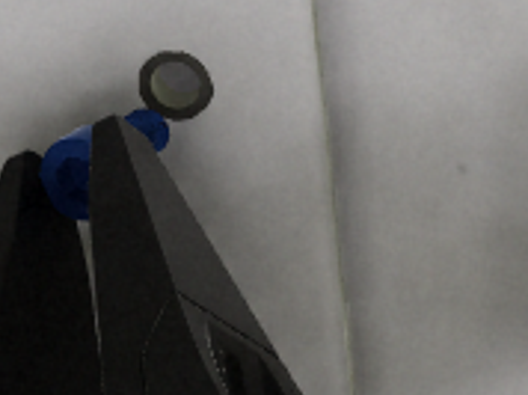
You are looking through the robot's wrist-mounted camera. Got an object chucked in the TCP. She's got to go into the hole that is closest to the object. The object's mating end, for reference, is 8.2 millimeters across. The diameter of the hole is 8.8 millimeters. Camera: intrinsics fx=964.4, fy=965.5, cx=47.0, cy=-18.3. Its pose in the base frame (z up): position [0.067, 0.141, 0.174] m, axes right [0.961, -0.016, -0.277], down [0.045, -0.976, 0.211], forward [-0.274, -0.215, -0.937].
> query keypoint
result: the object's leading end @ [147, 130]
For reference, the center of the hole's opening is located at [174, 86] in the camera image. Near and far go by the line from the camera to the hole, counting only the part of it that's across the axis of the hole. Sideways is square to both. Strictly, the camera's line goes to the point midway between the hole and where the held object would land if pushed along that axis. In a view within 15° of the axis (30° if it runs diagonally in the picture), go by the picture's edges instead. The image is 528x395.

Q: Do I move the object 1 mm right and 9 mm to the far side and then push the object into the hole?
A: Not yet. That move goes the wrong way. Tilt the object's back end 12.3 degrees right, pivoting on its leading end. Shift the object 1 mm right and 9 mm to the near side. Then guide it straight in.
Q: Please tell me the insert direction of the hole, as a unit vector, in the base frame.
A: [0.00, 0.00, -1.00]
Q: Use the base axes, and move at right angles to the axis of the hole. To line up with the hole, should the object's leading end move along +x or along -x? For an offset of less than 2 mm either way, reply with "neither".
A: +x
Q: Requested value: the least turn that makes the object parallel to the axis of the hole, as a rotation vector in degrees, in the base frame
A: [4, 12, 0]
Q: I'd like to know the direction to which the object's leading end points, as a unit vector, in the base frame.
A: [0.20, -0.07, -0.98]
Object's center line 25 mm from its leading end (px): [85, 174]
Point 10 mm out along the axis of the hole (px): [165, 105]
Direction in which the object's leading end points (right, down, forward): [0.46, -0.13, 0.88]
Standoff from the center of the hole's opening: 2 mm
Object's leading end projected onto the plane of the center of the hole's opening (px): [149, 126]
